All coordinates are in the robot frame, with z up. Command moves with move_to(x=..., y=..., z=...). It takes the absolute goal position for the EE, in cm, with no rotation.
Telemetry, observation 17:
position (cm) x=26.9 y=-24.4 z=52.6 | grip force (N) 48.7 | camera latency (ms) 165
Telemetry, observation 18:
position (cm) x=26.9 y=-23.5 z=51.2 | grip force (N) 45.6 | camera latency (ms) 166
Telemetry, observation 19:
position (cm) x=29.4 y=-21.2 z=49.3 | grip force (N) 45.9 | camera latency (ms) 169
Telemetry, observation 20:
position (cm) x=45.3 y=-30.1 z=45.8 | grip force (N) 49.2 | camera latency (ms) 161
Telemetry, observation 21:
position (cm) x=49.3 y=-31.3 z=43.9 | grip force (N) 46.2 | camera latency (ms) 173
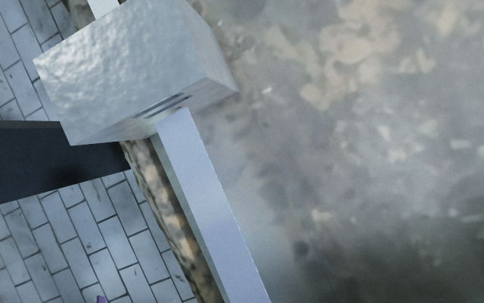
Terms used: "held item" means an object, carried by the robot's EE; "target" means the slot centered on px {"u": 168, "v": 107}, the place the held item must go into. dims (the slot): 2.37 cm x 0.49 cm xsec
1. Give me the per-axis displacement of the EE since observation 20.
x=4.0 y=-1.2 z=-1.9
